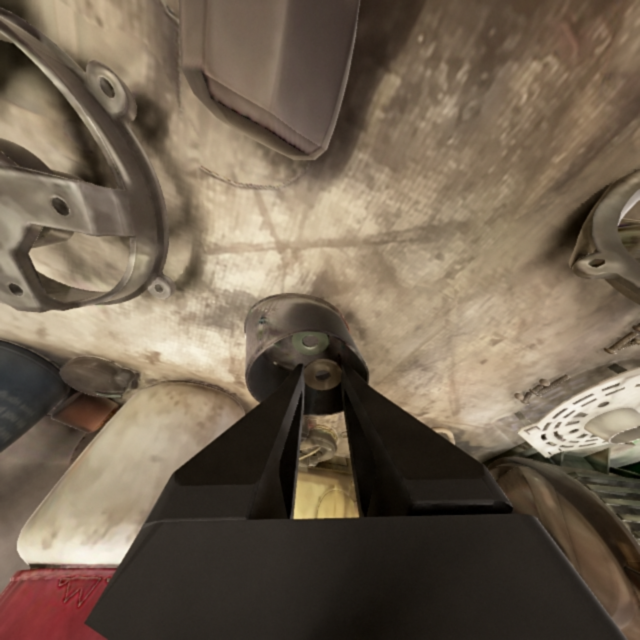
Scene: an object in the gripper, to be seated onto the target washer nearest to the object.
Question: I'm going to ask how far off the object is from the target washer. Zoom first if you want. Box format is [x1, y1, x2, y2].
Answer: [270, 310, 380, 420]
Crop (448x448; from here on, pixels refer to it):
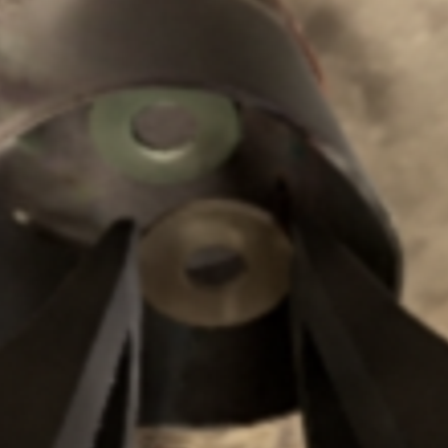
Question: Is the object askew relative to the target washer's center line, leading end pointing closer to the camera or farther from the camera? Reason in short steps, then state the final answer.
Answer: If it were straight, the object would be seen about 51° from end-on
It's seen about 45° from end-on
Its rear end leans 51 - 45 = 6° closer to the camera, so its leading end points farther from the camera
=> farther
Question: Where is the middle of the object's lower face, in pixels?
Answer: (214, 260)
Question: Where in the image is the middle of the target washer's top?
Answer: (165, 129)
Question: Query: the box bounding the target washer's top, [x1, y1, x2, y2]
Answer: [89, 68, 242, 184]
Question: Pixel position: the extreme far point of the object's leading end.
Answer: (213, 316)
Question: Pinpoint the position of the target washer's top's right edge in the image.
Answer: (242, 129)
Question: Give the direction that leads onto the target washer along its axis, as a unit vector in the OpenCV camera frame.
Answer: [-0.02, -0.58, 0.82]
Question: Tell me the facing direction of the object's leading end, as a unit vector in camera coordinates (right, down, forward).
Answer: [-0.02, -0.49, 0.87]
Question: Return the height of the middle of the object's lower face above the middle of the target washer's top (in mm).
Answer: 26.4
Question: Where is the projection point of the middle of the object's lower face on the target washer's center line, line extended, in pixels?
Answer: (161, 251)
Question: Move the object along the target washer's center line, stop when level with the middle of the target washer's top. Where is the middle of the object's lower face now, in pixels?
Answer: (210, 137)
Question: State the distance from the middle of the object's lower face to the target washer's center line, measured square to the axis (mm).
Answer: 8.0
